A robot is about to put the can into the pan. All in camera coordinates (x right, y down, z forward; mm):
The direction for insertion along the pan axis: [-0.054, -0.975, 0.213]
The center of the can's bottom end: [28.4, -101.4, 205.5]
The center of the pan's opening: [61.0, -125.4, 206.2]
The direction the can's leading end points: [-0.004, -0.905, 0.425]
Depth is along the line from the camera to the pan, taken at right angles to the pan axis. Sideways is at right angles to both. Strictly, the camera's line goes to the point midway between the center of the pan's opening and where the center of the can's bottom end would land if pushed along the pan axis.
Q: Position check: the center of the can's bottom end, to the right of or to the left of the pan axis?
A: left
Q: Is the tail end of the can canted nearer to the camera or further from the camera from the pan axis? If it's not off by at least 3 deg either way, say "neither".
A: nearer
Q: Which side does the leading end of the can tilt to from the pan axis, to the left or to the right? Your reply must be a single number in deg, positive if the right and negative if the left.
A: -1
